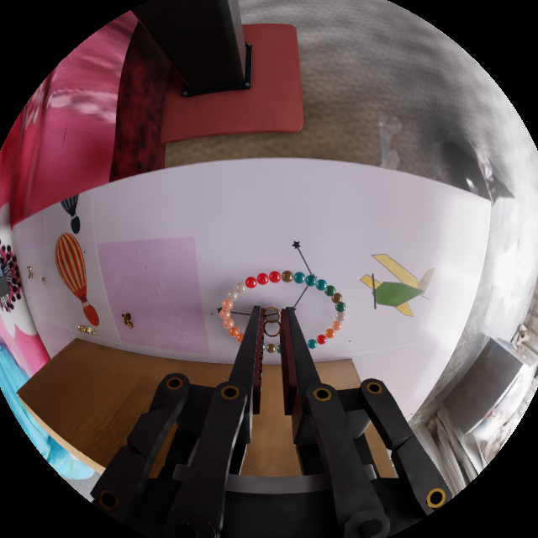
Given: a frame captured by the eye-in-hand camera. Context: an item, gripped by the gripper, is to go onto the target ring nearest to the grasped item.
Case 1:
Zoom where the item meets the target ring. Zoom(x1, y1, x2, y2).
zoom(220, 280, 320, 380)
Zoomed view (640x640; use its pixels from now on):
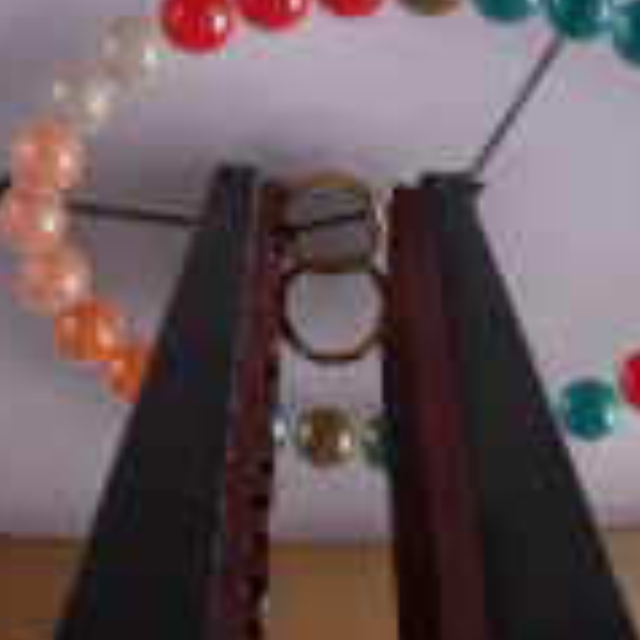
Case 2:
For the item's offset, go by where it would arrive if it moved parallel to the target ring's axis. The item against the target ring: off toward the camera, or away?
away
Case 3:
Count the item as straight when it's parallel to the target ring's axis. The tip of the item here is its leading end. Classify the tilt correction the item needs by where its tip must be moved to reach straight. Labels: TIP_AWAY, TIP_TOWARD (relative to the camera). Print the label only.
TIP_TOWARD
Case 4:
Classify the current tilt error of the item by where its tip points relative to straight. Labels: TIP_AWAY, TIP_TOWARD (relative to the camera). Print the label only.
TIP_AWAY
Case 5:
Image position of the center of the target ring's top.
(329, 232)
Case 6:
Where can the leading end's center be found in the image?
(329, 306)
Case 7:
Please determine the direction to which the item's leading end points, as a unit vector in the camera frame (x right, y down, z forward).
[-0.01, 0.10, 0.99]
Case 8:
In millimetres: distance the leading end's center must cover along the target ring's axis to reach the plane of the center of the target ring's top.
4.9 mm
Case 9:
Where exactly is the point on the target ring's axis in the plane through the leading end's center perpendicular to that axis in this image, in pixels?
(330, 255)
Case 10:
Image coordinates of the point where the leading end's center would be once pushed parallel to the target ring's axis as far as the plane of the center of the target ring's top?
(329, 282)
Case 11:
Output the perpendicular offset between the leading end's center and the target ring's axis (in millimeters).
6.5
